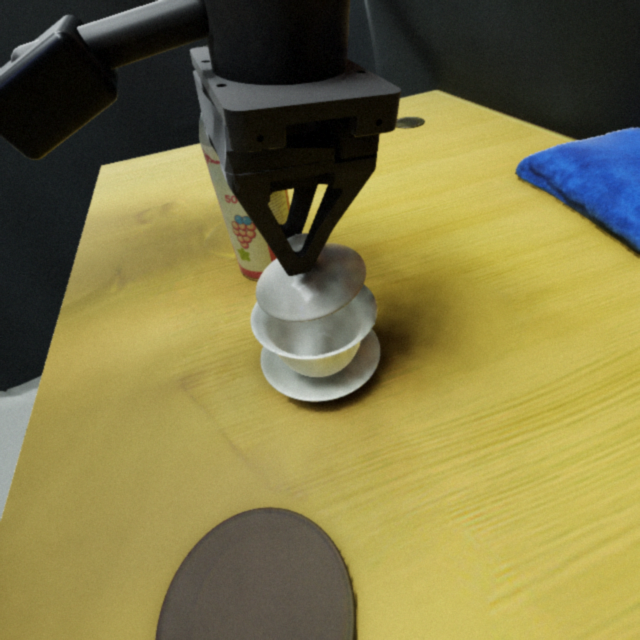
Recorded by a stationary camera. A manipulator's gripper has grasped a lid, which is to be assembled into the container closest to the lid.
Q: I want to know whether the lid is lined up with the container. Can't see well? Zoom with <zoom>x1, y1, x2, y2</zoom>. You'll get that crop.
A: <zoom>160, 160, 410, 410</zoom>
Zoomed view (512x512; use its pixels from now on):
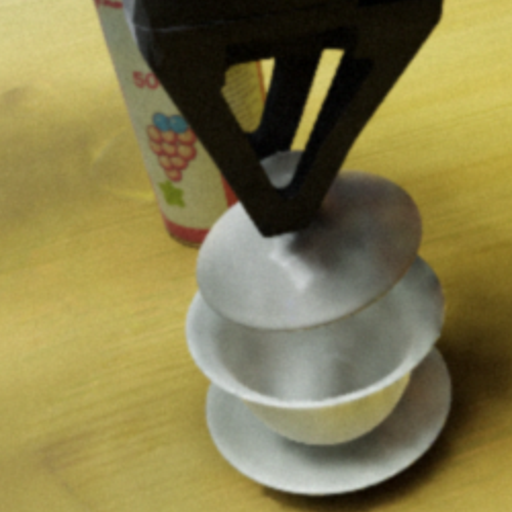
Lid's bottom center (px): (307, 246)
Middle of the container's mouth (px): (314, 307)
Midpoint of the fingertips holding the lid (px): (271, 205)
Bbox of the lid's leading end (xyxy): [198, 173, 423, 333]
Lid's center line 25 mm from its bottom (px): (286, 184)
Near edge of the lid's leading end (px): (321, 328)
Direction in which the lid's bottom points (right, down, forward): [0.23, 0.66, 0.72]
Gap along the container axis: 22.3 mm
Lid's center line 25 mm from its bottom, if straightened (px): (297, 180)
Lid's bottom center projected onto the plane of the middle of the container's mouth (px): (315, 298)
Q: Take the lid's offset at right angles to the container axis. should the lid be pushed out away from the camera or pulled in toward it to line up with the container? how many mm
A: pulled in toward the camera, 4.7 mm
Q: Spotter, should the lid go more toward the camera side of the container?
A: Yes
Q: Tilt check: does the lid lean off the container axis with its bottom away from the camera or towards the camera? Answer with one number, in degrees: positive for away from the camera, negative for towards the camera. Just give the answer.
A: 3
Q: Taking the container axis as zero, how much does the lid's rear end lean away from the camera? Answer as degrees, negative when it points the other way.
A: -3
